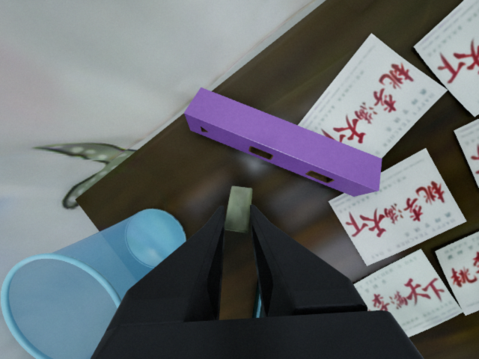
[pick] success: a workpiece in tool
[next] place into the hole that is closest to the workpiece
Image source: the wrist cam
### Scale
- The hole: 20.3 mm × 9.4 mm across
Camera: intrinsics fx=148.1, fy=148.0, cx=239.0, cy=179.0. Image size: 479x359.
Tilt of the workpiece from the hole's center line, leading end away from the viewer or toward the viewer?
away
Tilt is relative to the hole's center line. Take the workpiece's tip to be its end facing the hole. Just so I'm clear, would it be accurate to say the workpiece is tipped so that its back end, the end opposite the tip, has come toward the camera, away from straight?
Yes
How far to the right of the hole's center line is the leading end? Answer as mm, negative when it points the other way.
-3.5
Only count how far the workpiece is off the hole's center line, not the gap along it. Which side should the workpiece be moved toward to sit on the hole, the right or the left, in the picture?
right
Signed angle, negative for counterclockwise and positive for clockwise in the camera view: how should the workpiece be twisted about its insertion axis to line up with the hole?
9°
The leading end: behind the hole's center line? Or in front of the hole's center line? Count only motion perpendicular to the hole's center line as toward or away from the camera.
behind
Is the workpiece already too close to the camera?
No
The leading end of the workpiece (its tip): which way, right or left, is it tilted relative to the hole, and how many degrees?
Left, 13°
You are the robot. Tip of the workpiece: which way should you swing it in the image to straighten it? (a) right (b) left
a
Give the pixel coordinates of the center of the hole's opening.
[260, 153]
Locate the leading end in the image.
[242, 188]
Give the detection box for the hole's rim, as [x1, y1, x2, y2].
[249, 146, 272, 159]
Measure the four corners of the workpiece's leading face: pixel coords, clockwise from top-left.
[231, 185], [252, 187], [252, 191], [231, 189]
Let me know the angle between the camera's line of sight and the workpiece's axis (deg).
62°
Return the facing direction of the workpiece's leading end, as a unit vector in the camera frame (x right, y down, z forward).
[0.14, -0.85, 0.51]
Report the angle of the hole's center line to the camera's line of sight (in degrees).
60°
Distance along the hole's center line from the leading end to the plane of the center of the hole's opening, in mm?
36.6 mm
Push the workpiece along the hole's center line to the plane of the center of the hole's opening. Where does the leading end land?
[256, 153]
